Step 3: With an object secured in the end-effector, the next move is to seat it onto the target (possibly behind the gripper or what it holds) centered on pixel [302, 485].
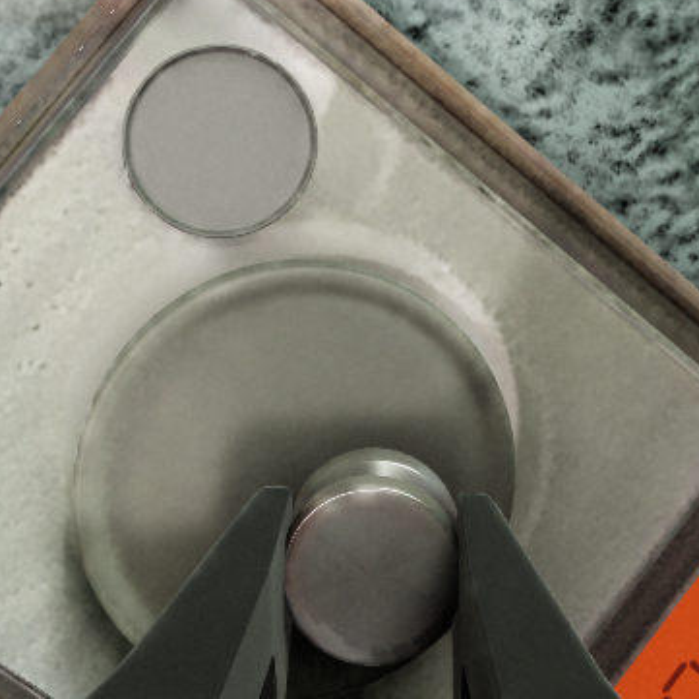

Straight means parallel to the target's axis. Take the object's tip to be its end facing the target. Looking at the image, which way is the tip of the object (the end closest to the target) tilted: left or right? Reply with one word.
right
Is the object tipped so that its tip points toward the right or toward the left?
Its tip points toward the right.
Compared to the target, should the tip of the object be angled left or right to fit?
Left.
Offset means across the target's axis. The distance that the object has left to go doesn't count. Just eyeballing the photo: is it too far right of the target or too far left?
It's too far right.
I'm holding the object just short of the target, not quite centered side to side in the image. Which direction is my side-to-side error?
Rightward.
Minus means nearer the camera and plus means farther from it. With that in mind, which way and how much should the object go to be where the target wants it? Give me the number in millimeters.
-5.8 mm
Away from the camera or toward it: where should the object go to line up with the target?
Toward it
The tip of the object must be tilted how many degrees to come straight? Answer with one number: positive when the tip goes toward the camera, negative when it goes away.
+5°
